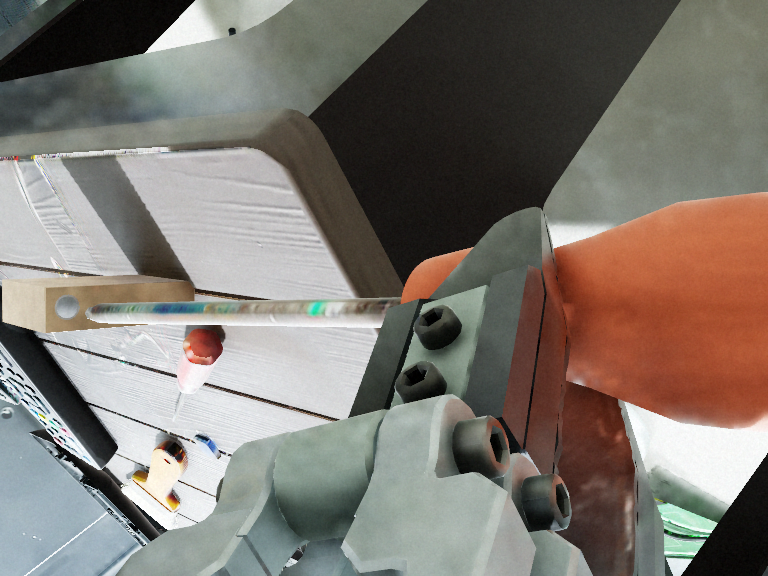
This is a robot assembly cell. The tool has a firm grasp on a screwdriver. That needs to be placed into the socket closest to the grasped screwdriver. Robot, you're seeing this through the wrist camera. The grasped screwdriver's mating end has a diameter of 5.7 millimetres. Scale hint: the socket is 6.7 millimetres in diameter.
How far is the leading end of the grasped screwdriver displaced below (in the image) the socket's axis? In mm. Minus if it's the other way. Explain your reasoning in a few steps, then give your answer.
Leading end at (86, 313), socket at (67, 307)
Gap along the axis ≈ 9.8 mm
Pushed straight in, it lands at (71, 309)
Its miss has a component of 1.8 px down in the image
Scale that way ≈ 3.29 px/mm
Offset = 1.8 / 3.29 = 0.5 mm
Answer: 0.5

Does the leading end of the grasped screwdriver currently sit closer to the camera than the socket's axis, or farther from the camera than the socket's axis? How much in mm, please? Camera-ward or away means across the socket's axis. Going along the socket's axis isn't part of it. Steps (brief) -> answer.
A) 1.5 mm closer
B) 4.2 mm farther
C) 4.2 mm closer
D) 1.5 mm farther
Leading end at (86, 313), socket at (67, 307)
Gap along the axis ≈ 9.8 mm
Pushed straight in, it lands at (71, 309)
Its miss has a component of 4.8 px farther from the camera
Scale that way ≈ 3.13 px/mm
Offset = 4.8 / 3.13 = 1.5 mm
Answer: D

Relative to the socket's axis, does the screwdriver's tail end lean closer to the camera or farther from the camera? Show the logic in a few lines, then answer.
If it were straight, the screwdriver would be seen about 27° from end-on
It's seen about 24° from end-on
Its tail end leans 27 - 24 = 3° closer to the camera, so its leading end points farther from the camera
Answer: closer

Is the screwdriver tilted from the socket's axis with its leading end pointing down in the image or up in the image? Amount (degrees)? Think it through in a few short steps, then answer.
Leading end at (86, 313)
50 mm back along its center line: (171, 313)
If it were straight, that would be at (175, 332)
The difference has a component of 18.1 px up in the image
At about 3.91 px/mm, that's 18.1 / 3.91 = 4.6 mm
Its tail end leans asin(4.6 / 50) = 5° that way, so its leading end points down in the image
Answer: down, 5°
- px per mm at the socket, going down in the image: 3.3
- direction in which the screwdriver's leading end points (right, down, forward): [-0.69, 0.02, 0.73]
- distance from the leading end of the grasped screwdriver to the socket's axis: 1.6 mm
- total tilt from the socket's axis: 6°
